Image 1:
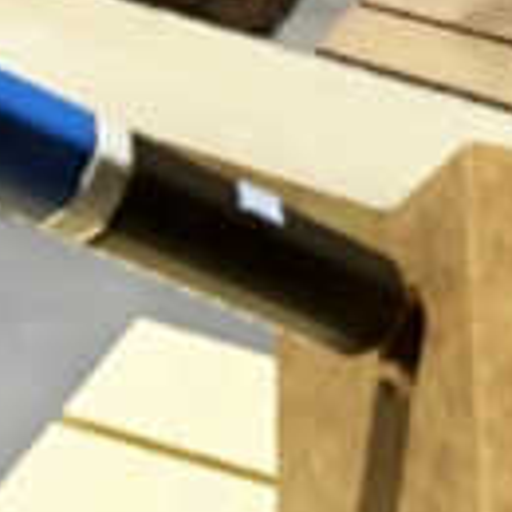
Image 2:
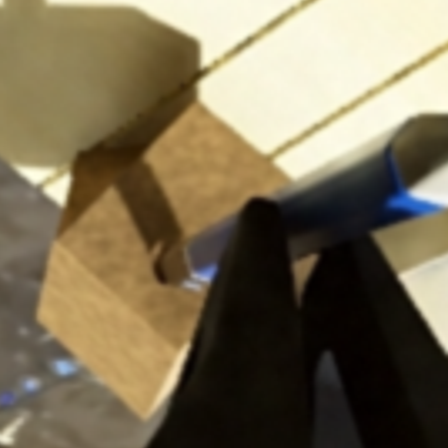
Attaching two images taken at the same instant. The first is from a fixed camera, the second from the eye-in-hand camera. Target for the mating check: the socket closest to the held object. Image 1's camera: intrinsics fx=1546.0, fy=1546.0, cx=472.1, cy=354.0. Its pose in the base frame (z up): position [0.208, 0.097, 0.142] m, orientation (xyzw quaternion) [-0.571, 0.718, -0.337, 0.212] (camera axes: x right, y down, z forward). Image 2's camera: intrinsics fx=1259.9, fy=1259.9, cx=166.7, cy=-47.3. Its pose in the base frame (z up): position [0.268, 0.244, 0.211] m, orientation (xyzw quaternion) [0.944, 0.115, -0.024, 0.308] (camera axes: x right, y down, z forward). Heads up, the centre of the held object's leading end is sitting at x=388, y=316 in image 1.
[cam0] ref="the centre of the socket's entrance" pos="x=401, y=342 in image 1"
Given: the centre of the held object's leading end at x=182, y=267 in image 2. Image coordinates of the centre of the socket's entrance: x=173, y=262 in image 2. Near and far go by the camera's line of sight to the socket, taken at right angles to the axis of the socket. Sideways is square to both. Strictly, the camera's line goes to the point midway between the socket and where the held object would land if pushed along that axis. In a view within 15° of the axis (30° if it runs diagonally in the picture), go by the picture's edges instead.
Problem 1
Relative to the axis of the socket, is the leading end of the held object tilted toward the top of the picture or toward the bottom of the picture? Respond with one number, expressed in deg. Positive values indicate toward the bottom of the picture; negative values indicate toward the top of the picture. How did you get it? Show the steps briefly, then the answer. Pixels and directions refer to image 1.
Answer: Leading end at x=388, y=316
20 mm back along its center line: x=145, y=205
If it were straight, that would be at x=113, y=284
The difference has a component of 81.0 px toward the top of the picture
At about 15.11 px/mm, that's 81.0 / 15.11 = 5.4 mm
Its tail end leans asin(5.4 / 20) = 16° that way, so its leading end points toward the bottom of the picture
Answer: 16
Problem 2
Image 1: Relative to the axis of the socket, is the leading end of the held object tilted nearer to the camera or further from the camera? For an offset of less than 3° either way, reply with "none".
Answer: Further
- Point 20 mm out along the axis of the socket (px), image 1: x=127, y=312
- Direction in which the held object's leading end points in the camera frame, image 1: [0.77, 0.35, 0.54]
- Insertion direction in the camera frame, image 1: [0.90, 0.10, 0.43]
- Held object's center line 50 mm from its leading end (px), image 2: x=247, y=239
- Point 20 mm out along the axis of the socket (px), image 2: x=194, y=213
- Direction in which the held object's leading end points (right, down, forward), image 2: [-0.17, 0.31, 0.94]
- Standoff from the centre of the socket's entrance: 1.0 mm
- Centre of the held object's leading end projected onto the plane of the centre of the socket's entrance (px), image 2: x=181, y=269
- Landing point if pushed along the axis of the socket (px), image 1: x=401, y=317
